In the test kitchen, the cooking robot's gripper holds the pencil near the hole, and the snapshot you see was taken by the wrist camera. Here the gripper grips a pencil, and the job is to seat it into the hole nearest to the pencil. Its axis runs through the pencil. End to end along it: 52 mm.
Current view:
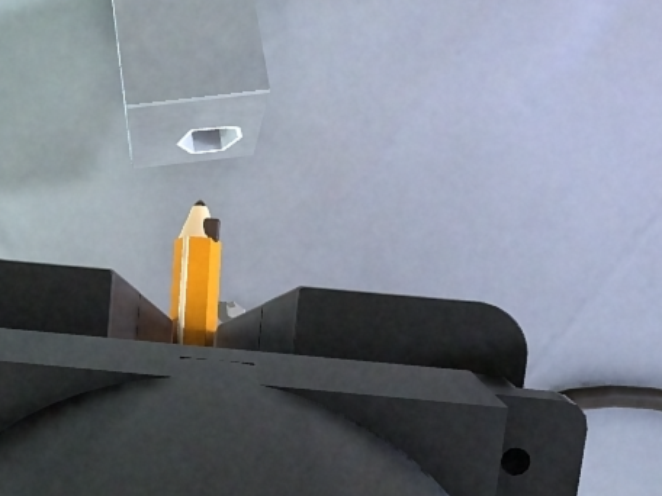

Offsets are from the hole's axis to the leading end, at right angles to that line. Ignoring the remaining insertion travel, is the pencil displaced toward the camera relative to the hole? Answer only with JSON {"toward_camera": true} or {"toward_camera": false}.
{"toward_camera": true}

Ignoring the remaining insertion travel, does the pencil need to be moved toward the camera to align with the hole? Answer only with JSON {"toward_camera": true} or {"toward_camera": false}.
{"toward_camera": false}

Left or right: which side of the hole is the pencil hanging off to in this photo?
left

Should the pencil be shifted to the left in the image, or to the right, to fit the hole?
It should be shifted to the right.

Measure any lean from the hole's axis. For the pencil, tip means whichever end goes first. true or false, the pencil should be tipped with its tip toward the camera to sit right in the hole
false

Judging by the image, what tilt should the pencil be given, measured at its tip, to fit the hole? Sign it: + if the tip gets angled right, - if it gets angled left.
-11°
